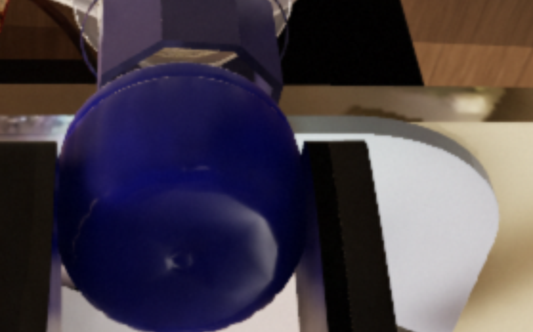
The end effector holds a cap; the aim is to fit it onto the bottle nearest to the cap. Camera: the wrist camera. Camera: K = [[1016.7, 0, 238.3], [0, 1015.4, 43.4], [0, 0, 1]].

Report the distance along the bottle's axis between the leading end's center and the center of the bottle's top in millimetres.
7.0 mm
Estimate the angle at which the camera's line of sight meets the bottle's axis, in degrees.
48.3°
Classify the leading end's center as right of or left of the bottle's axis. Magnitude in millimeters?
left, 1.6 mm
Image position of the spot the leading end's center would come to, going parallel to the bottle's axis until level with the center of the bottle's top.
(177, 116)
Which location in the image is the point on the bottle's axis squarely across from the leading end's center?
(190, 145)
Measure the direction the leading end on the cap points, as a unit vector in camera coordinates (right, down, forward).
[-0.09, -0.51, 0.86]
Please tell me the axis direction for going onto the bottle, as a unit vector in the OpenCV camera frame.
[-0.07, -0.70, 0.71]
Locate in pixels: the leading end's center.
(178, 155)
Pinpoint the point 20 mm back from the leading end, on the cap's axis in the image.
(185, 257)
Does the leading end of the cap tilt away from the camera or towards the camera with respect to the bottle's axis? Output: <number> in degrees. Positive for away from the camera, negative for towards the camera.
14.3
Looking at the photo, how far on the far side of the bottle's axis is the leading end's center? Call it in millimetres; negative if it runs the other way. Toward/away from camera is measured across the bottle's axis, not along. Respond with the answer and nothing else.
2.0
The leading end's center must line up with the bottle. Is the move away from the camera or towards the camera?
towards
